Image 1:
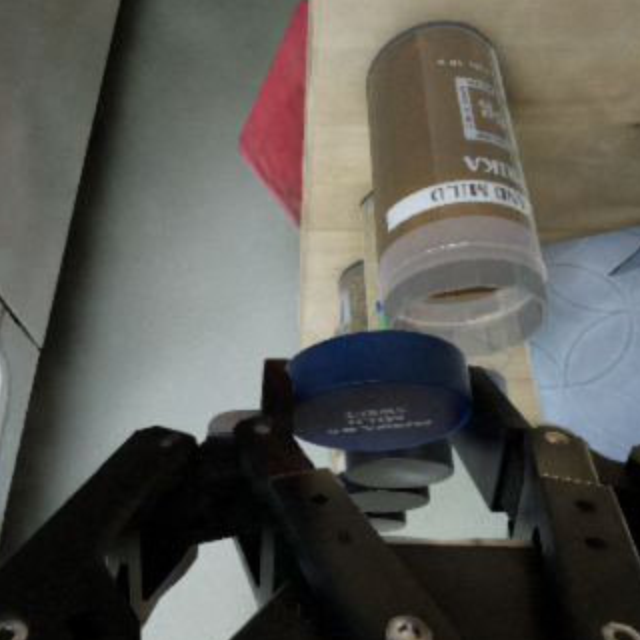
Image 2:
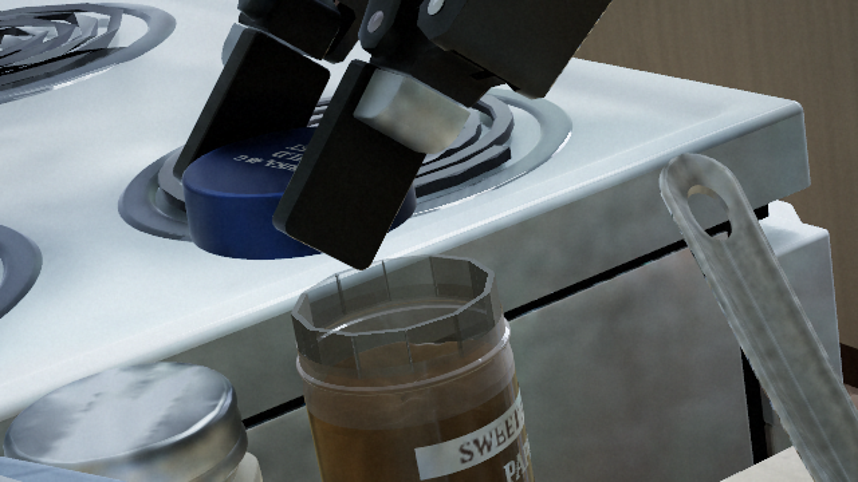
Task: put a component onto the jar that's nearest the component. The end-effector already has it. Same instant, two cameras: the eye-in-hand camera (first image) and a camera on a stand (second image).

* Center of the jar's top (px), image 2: (393, 292)
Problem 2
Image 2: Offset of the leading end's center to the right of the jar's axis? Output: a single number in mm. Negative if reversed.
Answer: -15.3
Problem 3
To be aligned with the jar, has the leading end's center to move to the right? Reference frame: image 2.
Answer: Yes
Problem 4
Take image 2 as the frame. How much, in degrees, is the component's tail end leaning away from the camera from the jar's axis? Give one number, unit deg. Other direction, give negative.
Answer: -1
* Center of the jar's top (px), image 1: (465, 325)
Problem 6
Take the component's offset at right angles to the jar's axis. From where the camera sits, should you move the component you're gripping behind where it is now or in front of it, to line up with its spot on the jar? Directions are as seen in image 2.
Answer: In front
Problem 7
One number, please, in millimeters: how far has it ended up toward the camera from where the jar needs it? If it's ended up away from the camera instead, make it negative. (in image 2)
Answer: -20.5 mm
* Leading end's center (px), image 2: (303, 218)
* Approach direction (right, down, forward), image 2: [0.16, 0.93, 0.34]
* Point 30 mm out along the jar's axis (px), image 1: (482, 432)
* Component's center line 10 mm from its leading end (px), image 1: (376, 409)
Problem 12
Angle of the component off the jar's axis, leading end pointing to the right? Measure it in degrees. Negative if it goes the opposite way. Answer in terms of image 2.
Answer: -2
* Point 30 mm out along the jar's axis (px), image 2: (367, 154)
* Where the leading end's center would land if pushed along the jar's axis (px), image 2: (314, 273)
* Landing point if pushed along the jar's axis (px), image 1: (369, 333)
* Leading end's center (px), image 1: (372, 374)
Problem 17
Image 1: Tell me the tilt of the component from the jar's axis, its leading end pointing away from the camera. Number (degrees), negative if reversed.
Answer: 1
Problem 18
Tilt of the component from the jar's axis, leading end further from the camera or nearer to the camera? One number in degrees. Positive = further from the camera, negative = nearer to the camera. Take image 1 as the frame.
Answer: 1
